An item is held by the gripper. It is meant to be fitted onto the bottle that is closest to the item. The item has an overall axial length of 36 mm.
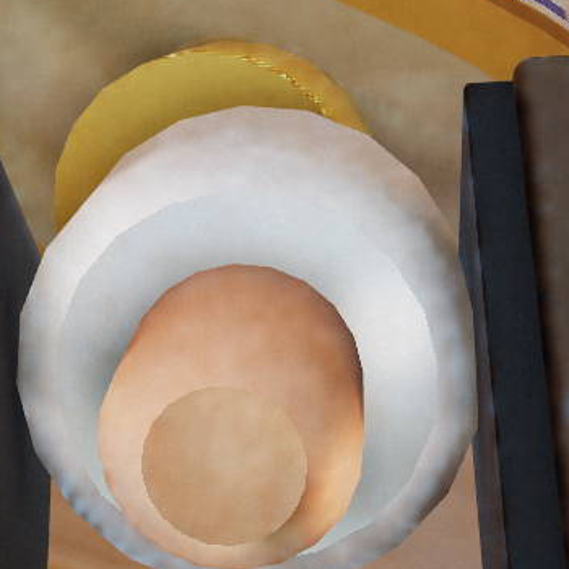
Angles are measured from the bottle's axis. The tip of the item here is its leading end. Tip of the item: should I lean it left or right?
Right.

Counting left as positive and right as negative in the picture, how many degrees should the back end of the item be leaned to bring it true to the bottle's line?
6°

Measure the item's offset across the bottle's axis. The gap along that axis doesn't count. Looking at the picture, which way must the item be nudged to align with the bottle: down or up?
Up

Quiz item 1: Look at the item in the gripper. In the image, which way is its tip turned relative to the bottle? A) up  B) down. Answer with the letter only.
A

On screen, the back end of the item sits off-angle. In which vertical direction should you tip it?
Up

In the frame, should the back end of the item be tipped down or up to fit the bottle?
up

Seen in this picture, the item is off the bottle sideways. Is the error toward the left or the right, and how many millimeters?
Toward the right, 6 mm

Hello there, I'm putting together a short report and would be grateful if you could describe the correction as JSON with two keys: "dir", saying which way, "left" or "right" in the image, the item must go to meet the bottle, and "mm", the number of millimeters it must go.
{"dir": "left", "mm": 6}

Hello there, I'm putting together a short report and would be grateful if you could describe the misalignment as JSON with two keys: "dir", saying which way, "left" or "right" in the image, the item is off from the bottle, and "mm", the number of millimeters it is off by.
{"dir": "right", "mm": 6}
